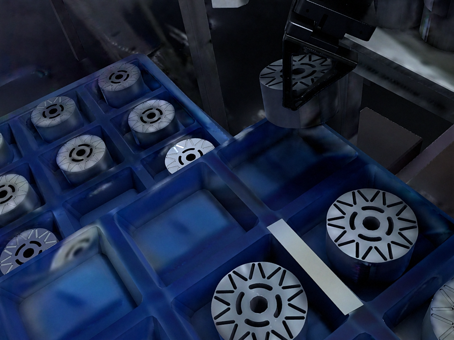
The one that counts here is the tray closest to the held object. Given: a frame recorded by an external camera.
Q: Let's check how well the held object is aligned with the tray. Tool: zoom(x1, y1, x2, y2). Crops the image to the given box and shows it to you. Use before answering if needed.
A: zoom(140, 0, 420, 280)
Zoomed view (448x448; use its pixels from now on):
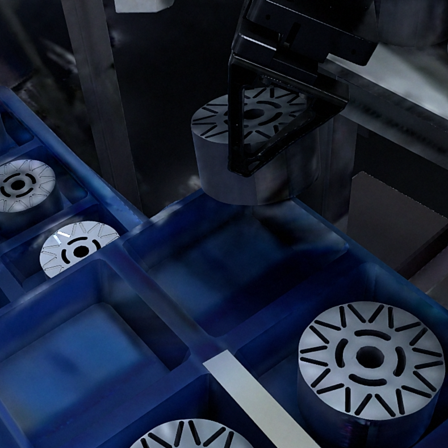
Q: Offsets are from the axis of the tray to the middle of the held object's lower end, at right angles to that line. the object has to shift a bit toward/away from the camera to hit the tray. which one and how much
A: toward, 33.5 mm
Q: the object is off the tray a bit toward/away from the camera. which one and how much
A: away, 33.5 mm
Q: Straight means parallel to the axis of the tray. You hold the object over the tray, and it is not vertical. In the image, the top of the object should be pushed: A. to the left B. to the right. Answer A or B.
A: B
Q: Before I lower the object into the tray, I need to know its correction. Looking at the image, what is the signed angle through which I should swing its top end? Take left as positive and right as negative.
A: -4°
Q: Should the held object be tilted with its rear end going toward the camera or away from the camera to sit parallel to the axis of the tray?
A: toward
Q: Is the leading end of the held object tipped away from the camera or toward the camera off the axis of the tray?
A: toward
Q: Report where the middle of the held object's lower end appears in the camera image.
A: [259, 173]
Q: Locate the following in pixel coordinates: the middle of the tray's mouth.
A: [232, 245]
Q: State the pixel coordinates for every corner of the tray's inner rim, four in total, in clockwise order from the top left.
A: [117, 244], [246, 166], [354, 247], [214, 341]
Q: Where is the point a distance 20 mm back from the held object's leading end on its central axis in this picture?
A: [256, 144]
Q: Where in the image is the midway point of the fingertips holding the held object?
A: [244, 140]
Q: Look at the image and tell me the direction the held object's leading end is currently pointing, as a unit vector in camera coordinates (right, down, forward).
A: [0.19, 0.80, 0.57]
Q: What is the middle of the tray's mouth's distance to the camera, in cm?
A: 47.7 cm
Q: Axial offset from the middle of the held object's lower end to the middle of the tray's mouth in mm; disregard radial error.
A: 29.4 mm
